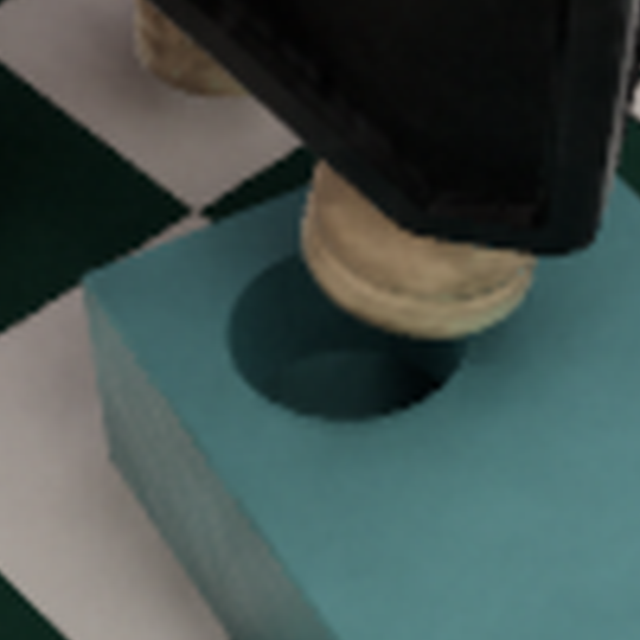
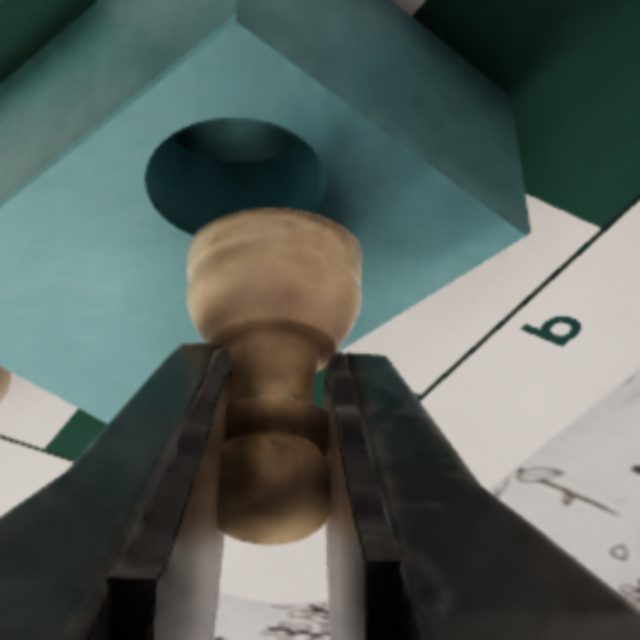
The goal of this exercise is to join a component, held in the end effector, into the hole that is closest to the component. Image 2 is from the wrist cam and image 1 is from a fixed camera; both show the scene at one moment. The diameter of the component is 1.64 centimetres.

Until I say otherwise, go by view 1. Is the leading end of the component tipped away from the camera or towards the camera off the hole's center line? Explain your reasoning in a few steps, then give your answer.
Leading end at (417, 250)
10 mm back along its center line: (442, 149)
If it were straight, that would be at (418, 142)
The difference has a component of 6.1 px towards the camera
At about 9.97 px/mm, that's 6.1 / 9.97 = 0.6 mm
Its tail end leans asin(0.6 / 10) = 3° that way, so its leading end points away from the camera
So: Away
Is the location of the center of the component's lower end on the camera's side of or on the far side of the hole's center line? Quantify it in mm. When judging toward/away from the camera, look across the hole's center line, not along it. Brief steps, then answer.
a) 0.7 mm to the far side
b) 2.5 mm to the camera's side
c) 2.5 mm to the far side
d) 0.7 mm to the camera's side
View 1: leading end at (417, 250), hole at (347, 329)
View 2: leading end at (275, 253), hole at (235, 182)
Let g be the gap along the axis, d the offset away from view 1's camera, and s the offset to the right in view 1
s ≈ 5.0 mm
In view 1 it looks 5.4 mm out along the axis: 0.69 g + 0.72 d - 0.02 s = 5.4
In view 2 it looks 6.6 mm out along the axis: 0.72 g - 0.21 d + 0.66 s = 6.6
Solving: g = 5.3 mm, d = 2.5 mm
So: c
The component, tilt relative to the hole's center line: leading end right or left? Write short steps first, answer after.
Leading end at (417, 250)
10 mm back along its center line: (442, 149)
If it were straight, that would be at (418, 142)
The difference has a component of 23.3 px right
At about 15.05 px/mm, that's 23.3 / 15.05 = 1.5 mm
Its tail end leans asin(1.5 / 10) = 9° that way, so its leading end points left
So: Left
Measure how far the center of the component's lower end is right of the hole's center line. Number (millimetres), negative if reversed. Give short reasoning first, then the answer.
Leading end at (417, 250), hole at (347, 329)
Gap along the axis ≈ 5.3 mm
Pushed straight in, it lands at (417, 302)
Its miss has a component of 70.4 px right
Scale that way ≈ 14.07 px/mm
Offset = 70.4 / 14.07 = 5.0 mm
So: 5.0
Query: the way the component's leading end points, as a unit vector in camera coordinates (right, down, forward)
[-0.17, 0.68, 0.71]
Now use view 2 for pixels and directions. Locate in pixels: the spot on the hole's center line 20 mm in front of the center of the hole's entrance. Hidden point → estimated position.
(230, 349)
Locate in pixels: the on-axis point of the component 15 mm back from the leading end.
(271, 396)
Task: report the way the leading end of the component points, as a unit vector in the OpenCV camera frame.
[0.01, -0.80, 0.60]
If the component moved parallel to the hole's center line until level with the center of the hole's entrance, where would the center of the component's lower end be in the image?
(275, 212)
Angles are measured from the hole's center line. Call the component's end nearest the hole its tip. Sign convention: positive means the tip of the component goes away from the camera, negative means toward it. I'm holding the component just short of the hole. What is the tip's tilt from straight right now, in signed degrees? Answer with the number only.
-10
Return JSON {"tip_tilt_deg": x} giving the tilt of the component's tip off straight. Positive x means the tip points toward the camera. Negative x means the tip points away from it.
{"tip_tilt_deg": 10}
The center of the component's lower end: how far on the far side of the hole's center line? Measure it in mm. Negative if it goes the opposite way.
4.1
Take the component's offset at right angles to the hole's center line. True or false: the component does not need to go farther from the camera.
True
